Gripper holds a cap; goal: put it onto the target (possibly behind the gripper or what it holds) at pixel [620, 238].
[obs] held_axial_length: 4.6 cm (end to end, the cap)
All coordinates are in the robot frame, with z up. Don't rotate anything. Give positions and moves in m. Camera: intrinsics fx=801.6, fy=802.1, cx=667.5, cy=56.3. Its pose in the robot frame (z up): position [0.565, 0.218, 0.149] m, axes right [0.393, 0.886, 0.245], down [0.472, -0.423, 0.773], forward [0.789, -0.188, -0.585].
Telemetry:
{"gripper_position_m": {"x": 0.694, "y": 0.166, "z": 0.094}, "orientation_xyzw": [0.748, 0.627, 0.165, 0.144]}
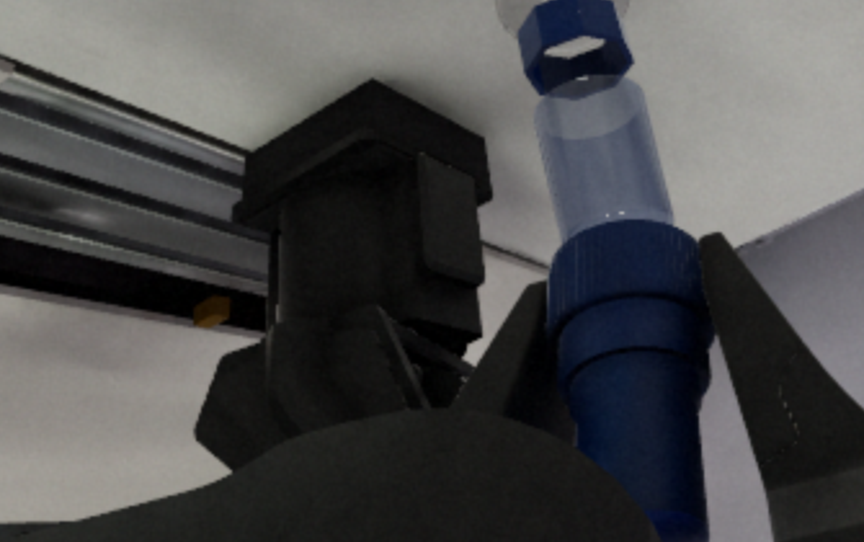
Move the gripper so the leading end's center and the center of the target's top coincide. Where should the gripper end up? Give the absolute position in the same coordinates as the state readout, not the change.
{"x": 0.692, "y": 0.166, "z": 0.088}
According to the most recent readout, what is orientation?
[0.748, 0.627, 0.165, 0.144]
